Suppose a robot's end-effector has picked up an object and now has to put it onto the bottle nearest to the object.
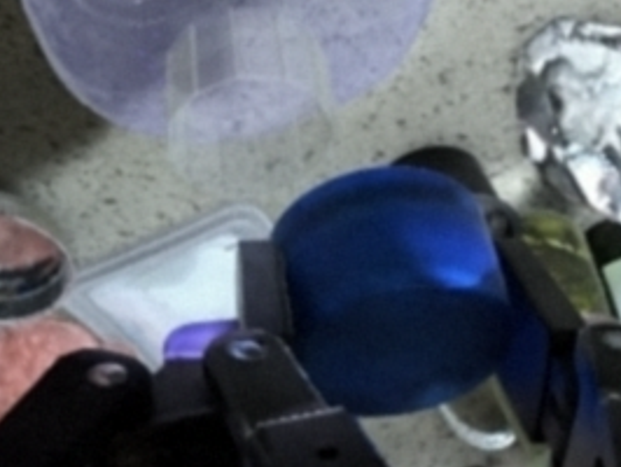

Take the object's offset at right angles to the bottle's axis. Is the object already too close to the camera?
No
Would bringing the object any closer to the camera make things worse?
No
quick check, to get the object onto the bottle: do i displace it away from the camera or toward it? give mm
toward the camera, 4 mm
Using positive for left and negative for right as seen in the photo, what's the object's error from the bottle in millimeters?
-21 mm
